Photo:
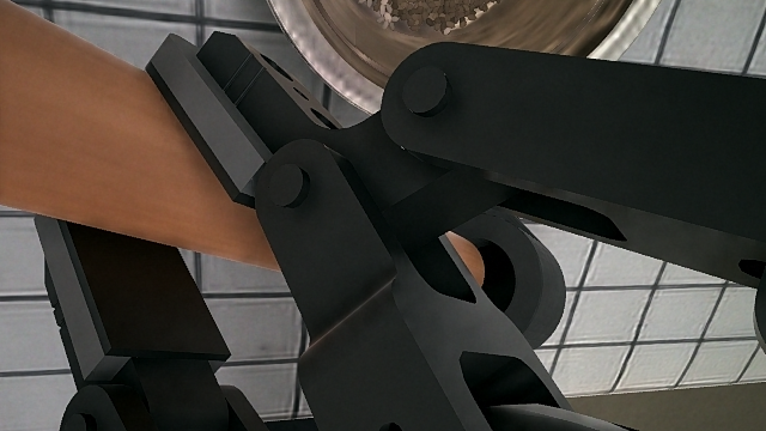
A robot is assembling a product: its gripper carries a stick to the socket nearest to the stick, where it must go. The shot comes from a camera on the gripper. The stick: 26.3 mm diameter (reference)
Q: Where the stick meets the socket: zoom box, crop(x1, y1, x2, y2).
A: crop(340, 170, 580, 410)
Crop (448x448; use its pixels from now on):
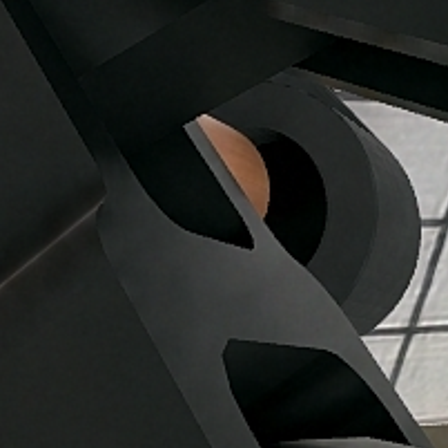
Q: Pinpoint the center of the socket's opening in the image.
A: (244, 209)
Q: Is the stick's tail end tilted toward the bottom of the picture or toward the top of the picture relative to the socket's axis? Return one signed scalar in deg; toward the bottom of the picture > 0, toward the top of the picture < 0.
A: 0
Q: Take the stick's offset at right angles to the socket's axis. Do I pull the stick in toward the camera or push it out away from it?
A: Pull it in toward the camera, 8.0 mm.
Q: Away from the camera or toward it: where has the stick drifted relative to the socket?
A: Away from it
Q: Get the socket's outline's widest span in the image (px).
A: 171
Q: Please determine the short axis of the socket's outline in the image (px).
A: 157
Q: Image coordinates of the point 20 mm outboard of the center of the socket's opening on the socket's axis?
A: (198, 192)
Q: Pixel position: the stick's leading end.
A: (206, 194)
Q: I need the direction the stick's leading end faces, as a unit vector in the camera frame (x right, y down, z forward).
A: [0.52, 0.24, 0.82]
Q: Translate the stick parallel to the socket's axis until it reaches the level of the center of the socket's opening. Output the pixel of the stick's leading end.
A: (207, 194)
